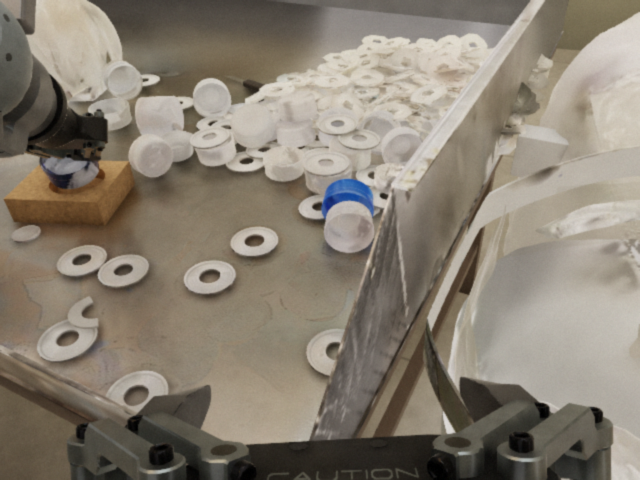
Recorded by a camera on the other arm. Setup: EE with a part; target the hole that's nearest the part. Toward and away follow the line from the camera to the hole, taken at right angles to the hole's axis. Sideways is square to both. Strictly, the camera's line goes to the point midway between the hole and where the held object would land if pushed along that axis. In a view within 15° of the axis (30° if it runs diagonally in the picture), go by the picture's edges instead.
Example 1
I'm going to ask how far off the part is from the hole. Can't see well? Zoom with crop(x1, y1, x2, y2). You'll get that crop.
crop(20, 130, 130, 240)
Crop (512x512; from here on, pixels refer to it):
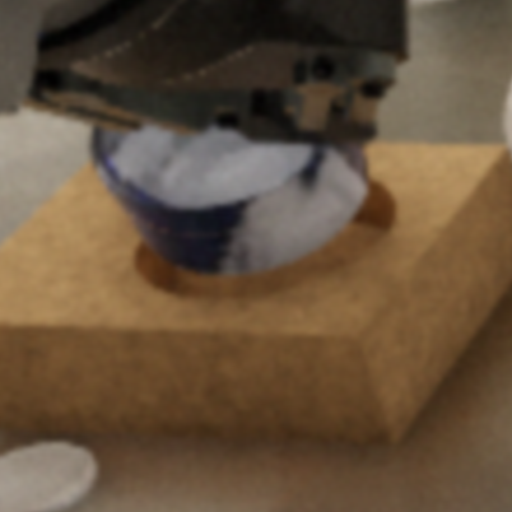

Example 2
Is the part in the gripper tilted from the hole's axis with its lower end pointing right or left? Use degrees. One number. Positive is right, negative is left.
5

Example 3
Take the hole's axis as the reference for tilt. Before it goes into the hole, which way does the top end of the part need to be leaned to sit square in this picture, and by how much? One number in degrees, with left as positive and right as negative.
-5°

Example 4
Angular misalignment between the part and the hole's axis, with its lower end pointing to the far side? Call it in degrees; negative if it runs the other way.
16

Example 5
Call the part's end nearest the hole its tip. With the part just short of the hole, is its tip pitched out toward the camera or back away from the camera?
Back away from the camera

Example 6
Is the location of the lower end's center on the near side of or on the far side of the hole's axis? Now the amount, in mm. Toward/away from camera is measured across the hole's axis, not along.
Unclear from this view: probably between 0 mm and 12 mm to the far side. A closer look or another angle would help.

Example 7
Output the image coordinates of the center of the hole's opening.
[267, 231]

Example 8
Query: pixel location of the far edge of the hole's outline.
[248, 178]

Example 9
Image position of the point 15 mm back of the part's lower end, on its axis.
[235, 156]

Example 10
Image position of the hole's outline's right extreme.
[394, 198]

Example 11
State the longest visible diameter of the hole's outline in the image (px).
269

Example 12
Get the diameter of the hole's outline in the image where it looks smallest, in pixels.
117

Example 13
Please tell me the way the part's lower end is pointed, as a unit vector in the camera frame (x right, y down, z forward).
[-0.02, 0.59, 0.81]

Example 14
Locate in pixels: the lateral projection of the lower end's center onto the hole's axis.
[256, 201]

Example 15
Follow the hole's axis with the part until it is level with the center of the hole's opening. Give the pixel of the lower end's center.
[266, 226]
